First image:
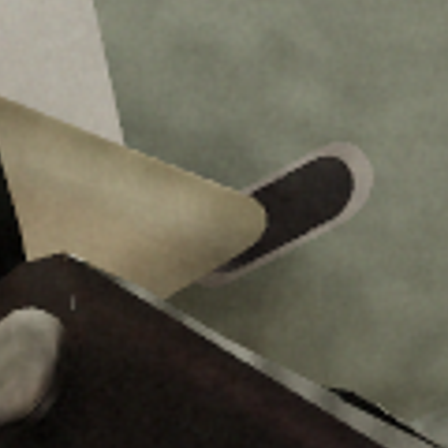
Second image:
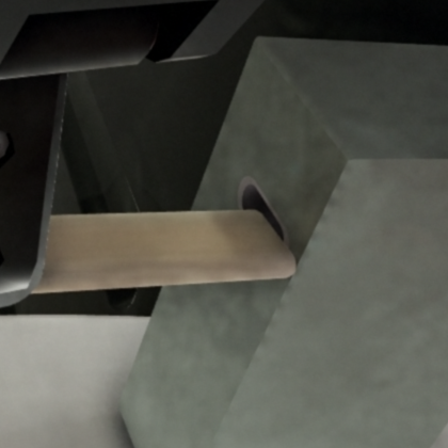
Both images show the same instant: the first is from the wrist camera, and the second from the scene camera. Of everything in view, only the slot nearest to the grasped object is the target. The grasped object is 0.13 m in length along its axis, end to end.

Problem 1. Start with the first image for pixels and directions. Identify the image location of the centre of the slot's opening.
(275, 214)
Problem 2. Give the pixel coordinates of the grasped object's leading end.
(204, 253)
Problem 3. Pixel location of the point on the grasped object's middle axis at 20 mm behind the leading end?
(50, 197)
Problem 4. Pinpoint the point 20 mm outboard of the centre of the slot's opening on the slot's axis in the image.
(141, 119)
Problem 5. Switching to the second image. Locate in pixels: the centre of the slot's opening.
(261, 219)
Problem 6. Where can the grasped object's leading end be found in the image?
(274, 242)
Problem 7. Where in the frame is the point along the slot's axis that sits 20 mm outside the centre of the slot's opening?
(151, 223)
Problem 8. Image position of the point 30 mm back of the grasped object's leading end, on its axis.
(113, 248)
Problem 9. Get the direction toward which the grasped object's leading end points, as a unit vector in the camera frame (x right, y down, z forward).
[0.86, 0.00, 0.50]
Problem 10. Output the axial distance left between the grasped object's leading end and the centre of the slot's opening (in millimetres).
1.1 mm
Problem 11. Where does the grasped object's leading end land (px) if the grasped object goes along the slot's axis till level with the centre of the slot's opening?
(280, 242)
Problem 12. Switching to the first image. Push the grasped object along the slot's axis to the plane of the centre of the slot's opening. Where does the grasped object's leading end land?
(212, 257)
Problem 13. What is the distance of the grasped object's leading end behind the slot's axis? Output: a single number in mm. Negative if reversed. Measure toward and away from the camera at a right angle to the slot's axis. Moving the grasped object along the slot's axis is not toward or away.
+3.1
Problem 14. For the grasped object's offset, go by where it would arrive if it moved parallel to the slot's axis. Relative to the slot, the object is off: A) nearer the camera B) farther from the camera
B
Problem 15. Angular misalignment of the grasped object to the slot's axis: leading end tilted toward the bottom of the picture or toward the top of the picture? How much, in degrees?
Up, 8.3°
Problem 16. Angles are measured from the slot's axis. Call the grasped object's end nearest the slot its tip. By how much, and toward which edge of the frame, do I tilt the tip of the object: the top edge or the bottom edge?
8.3° toward the bottom edge
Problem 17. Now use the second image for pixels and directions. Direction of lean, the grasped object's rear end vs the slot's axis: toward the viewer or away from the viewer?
Toward
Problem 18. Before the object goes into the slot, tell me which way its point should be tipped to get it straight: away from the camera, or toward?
Toward
